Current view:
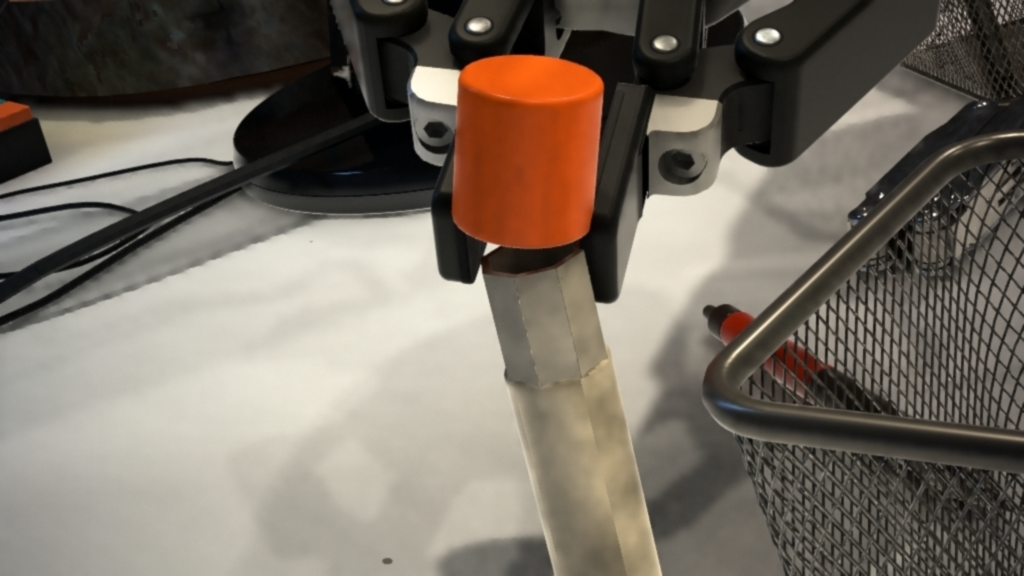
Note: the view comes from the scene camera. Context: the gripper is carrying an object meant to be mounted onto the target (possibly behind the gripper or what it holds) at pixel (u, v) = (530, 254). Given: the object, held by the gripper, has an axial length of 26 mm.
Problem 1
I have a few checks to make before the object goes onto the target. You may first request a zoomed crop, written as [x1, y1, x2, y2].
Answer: [350, 70, 680, 400]
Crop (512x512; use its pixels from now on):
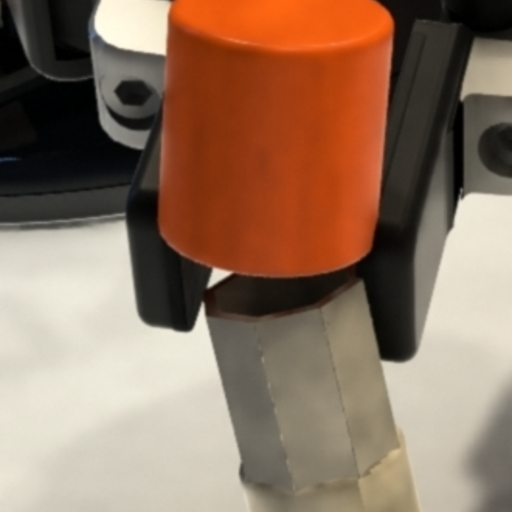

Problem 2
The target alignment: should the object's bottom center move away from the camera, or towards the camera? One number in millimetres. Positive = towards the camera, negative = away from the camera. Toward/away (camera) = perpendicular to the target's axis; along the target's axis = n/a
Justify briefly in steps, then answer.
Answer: Bottom at (266, 235), target at (280, 285)
Gap along the axis ≈ 6.1 mm
Pushed straight on, it lands at (278, 285)
Its miss has a component of 0.7 px away from the camera
Scale that way ≈ 3.34 px/mm
Offset = 0.7 / 3.34 = 0.2 mm
Answer: +0.2

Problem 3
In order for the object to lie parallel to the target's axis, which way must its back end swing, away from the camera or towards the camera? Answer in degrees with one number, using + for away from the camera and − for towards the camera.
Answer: +3

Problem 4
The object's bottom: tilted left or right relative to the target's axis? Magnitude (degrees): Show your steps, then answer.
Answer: Bottom at (266, 235)
20 mm back along its center line: (278, 66)
If it were straight, that would be at (227, 68)
The difference has a component of 49.3 px right
At about 9.21 px/mm, that's 49.3 / 9.21 = 5.4 mm
Its back end leans asin(5.4 / 20) = 16° that way, so its bottom points left
Answer: 16° left
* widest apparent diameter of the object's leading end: 218 px
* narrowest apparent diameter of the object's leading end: 86 px
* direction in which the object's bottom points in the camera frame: [-0.06, 0.90, 0.43]
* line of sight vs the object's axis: 67°
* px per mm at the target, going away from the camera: 3.3
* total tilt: 16°
